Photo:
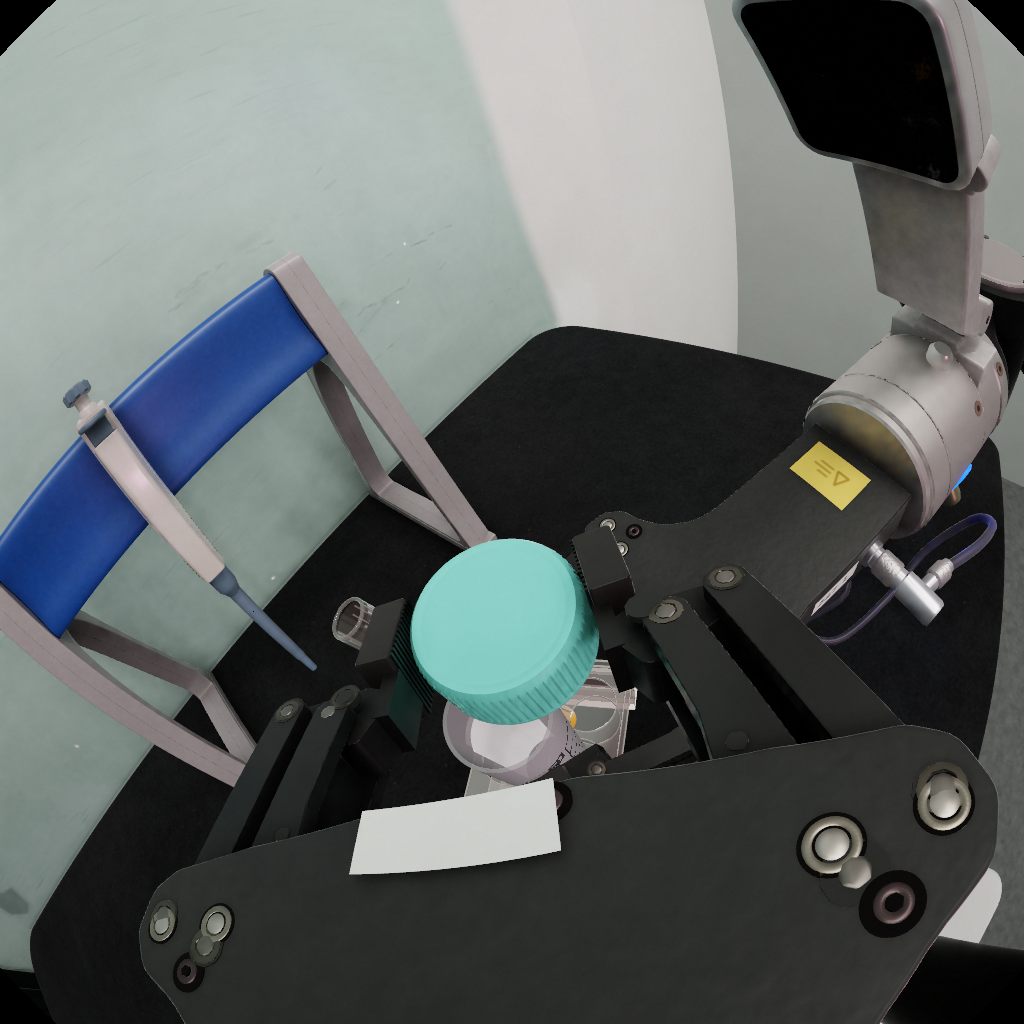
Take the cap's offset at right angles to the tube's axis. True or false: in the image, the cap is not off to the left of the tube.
True
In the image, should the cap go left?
Yes
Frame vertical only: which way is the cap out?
Toward the top
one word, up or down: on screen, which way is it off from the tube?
up
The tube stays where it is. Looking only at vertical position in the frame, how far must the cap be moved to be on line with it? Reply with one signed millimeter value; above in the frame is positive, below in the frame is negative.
-8.1 mm
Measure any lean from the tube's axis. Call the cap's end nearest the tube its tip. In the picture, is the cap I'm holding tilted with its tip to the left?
No
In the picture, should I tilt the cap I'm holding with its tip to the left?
Yes
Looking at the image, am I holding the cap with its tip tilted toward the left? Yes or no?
No
